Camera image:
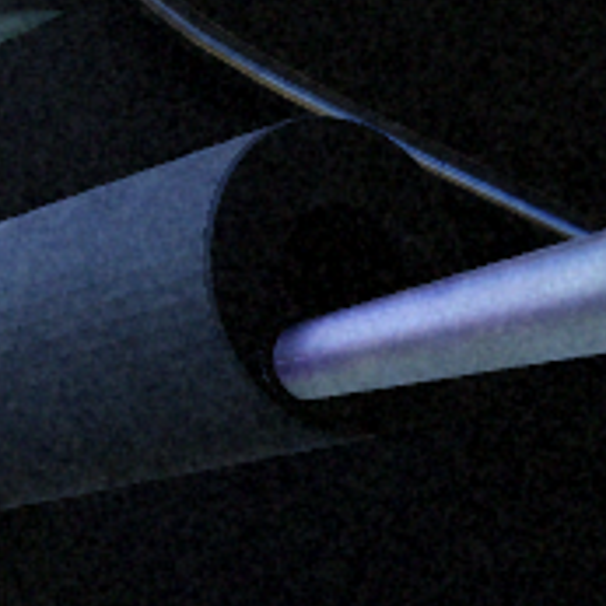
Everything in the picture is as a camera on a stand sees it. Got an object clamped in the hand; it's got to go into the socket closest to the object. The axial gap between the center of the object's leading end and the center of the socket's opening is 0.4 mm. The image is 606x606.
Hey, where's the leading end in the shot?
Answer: (295, 361)

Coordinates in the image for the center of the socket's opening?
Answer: (343, 275)

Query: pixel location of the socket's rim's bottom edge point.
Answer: (361, 347)

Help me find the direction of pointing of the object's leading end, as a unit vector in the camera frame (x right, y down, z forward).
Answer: [-0.58, 0.13, 0.81]

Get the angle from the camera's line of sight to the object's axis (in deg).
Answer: 40

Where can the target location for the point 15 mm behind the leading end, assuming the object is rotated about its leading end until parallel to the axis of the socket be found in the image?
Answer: (440, 326)

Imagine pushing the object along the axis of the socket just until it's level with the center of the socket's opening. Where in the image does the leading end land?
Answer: (291, 362)

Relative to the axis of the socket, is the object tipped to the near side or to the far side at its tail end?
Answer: far side

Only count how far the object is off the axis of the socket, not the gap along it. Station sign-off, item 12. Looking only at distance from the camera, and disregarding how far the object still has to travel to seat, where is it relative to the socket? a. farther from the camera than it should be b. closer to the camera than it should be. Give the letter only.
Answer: b

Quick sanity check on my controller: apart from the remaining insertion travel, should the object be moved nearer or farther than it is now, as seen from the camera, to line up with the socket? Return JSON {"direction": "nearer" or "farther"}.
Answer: {"direction": "farther"}
